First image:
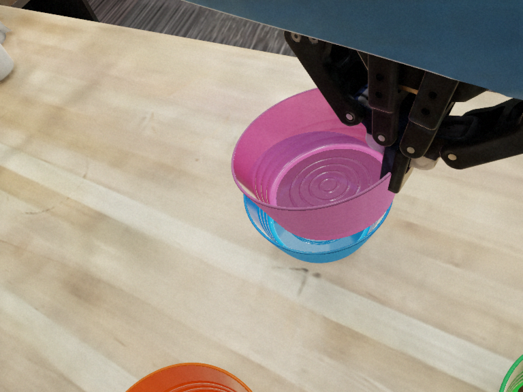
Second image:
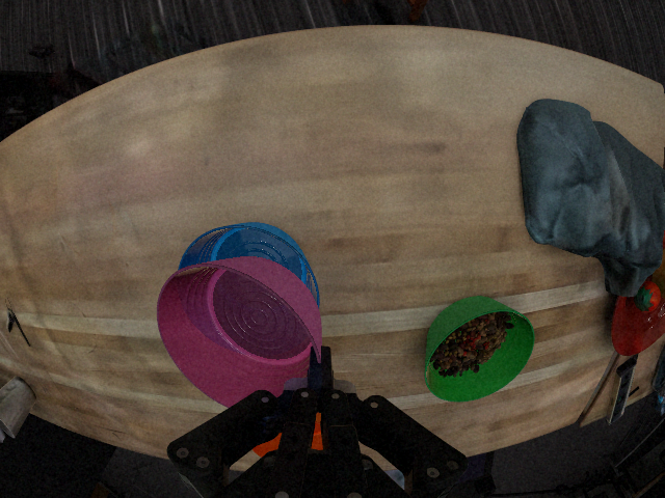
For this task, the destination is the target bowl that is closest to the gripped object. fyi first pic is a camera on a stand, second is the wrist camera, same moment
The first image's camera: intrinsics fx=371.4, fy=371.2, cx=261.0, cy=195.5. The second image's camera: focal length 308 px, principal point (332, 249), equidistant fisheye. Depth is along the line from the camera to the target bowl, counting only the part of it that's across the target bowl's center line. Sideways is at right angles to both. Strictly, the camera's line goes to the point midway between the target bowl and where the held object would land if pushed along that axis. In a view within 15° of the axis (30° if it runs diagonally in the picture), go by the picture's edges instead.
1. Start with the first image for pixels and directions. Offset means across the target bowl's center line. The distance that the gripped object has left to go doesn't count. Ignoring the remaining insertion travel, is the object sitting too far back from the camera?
No.
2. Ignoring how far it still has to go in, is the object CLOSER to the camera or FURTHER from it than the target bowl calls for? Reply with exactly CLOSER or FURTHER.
CLOSER
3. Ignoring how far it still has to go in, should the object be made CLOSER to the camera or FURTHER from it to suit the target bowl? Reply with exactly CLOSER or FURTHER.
FURTHER
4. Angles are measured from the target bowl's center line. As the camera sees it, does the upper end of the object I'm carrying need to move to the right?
Yes
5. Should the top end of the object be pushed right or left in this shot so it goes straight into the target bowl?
Right.
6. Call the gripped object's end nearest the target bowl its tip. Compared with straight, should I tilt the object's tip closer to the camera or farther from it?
Farther from the camera.
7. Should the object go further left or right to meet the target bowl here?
left
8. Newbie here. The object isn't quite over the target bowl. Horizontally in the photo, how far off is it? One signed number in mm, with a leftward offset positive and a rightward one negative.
-10.3 mm
